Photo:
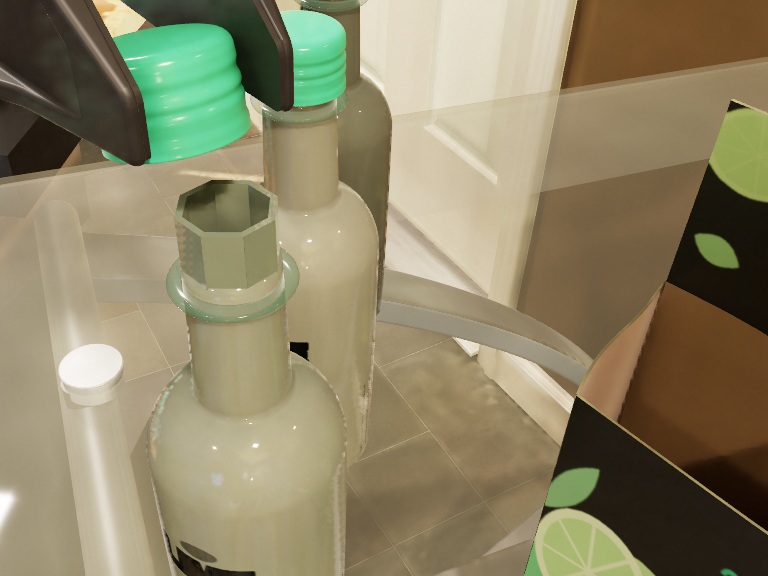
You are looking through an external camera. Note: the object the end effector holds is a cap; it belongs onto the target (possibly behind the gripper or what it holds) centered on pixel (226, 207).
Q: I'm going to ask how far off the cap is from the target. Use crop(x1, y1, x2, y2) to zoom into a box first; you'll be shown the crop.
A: crop(0, 20, 400, 420)
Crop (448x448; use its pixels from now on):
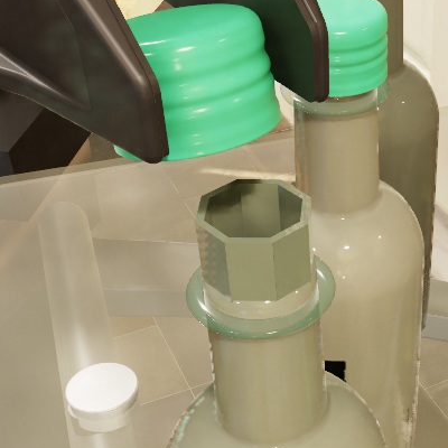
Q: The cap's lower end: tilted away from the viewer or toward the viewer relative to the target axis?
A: toward
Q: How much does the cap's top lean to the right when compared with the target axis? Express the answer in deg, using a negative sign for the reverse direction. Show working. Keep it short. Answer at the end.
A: Lower end at (199, 131)
10 mm back along its center line: (183, 67)
If it were straight, that would be at (191, 71)
The difference has a component of 8.5 px to the left
At about 6.97 px/mm, that's 8.5 / 6.97 = 1.2 mm
Its top leans asin(1.2 / 10) = 7° that way, so its lower end points to the right
Answer: -7
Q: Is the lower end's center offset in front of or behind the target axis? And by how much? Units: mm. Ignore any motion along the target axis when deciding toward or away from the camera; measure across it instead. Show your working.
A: Lower end at (199, 131), target at (254, 209)
Gap along the axis ≈ 18.4 mm
Pushed straight on, it lands at (212, 228)
Its miss has a component of 15.0 px toward the viewer
Scale that way ≈ 3.43 px/mm
Offset = 15.0 / 3.43 = 4.4 mm
Answer: in front, 4.4 mm
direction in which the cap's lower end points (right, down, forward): [0.12, 0.86, 0.49]
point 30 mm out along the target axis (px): (238, 45)
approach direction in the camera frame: [-0.04, 0.76, 0.65]
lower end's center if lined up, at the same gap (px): (245, 114)
